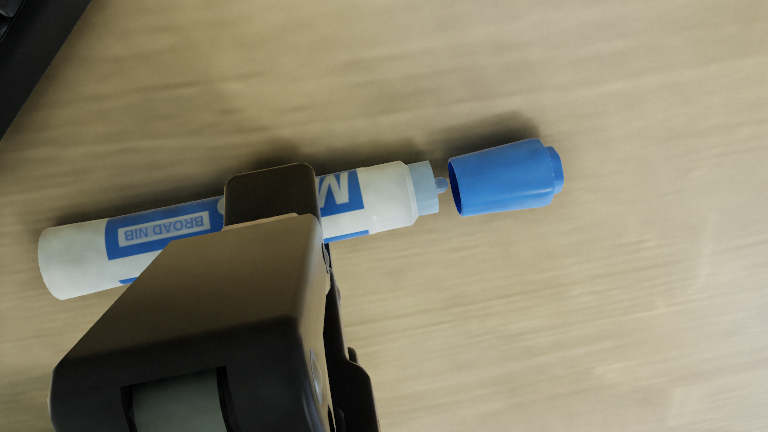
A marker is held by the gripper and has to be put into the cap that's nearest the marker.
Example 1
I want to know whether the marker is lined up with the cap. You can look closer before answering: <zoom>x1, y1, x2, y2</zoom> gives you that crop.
<zoom>300, 50, 510, 260</zoom>
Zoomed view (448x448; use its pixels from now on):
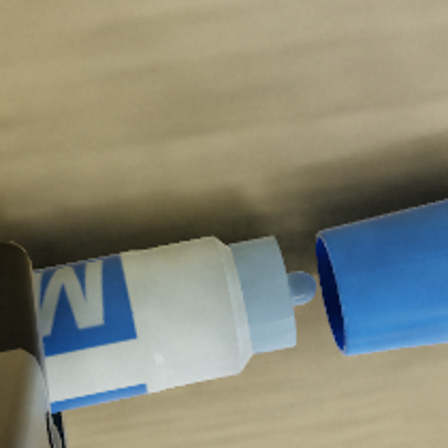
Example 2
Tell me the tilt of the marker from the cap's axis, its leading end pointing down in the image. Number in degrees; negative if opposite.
0
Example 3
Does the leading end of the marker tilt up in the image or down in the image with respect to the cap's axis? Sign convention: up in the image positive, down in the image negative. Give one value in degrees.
0
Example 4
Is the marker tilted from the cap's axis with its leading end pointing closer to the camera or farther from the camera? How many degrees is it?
0°
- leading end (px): (316, 284)
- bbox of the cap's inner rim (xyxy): [316, 237, 345, 349]
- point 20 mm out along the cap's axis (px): (169, 327)
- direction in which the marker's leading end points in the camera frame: [0.98, -0.20, 0.04]
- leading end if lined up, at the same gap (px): (318, 296)
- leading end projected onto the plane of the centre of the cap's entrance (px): (328, 281)
